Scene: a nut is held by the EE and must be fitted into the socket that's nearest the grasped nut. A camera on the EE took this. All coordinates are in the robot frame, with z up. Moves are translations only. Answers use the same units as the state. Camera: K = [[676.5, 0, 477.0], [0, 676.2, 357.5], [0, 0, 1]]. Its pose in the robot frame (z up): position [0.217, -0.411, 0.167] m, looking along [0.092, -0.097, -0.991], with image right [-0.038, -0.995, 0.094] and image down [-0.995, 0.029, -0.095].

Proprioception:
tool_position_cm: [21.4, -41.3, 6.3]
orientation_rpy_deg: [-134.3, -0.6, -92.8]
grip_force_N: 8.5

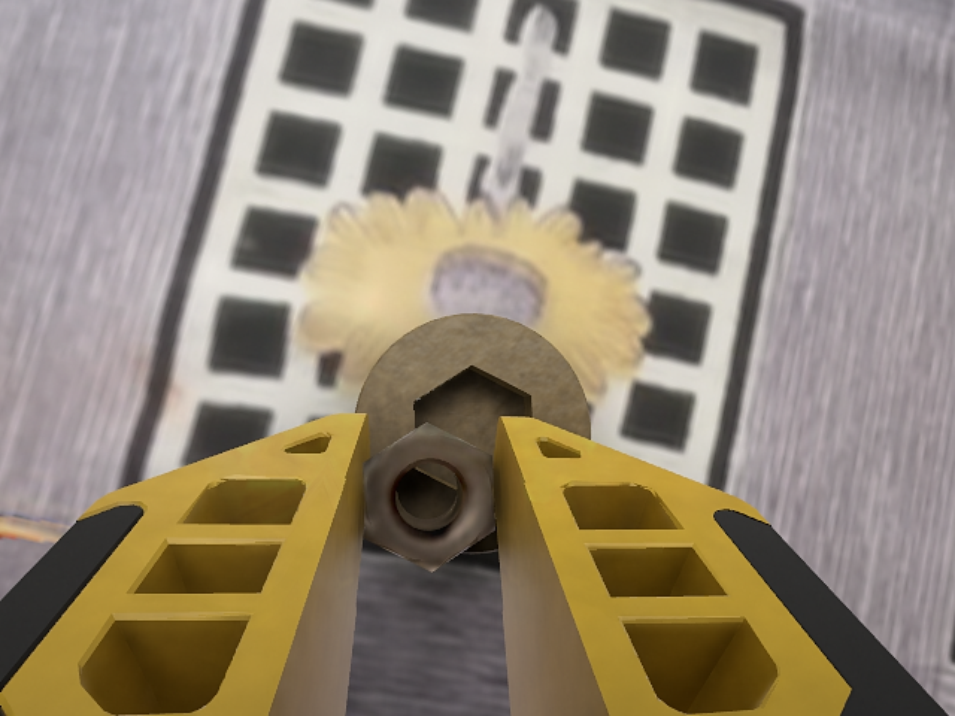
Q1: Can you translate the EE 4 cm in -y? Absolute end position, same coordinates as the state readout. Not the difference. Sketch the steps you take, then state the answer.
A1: Now at [21.4, -41.3, 6.3]
Move by [0.0, -4.0, 0.0]
x: 21.4 + 0.0 = 21.4
y: -41.3 - 4.0 = -45.3
z: 6.3 + 0.0 = 6.3
=> [21.4, -45.3, 6.3]
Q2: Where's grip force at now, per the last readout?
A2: 8.5 N
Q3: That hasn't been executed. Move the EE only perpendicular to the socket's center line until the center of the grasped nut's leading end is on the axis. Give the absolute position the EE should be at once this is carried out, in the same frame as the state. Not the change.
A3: [22.3, -42.1, 6.3]
